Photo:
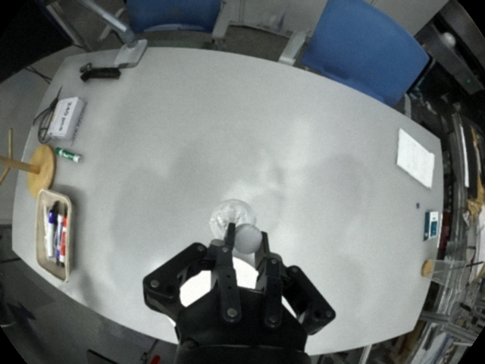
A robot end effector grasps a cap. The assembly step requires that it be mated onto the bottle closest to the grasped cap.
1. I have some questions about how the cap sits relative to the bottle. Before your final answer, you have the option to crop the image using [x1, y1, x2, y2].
[190, 180, 290, 280]
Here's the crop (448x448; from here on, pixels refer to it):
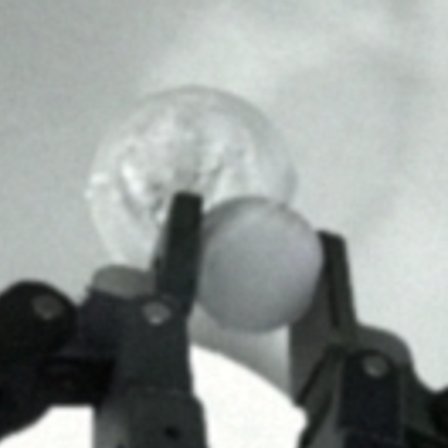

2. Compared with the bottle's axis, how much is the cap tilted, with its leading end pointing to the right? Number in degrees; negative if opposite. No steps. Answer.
-4

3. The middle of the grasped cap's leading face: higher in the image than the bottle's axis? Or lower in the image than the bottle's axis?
lower

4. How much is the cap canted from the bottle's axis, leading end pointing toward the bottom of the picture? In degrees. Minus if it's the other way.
0

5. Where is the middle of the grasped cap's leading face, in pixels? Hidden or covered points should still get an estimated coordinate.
[248, 259]

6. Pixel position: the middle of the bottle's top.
[200, 208]

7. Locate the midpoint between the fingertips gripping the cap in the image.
[247, 247]

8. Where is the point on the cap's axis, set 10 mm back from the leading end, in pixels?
[255, 267]

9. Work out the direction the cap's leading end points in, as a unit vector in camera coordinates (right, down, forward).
[-0.13, 0.12, 0.98]

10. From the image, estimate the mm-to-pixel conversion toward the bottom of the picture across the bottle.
4.3

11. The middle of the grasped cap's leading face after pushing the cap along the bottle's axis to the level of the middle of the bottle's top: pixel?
[245, 254]

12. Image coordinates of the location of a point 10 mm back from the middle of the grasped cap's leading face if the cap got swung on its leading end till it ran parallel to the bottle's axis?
[252, 266]

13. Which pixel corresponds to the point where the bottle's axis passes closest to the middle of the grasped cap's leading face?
[201, 211]
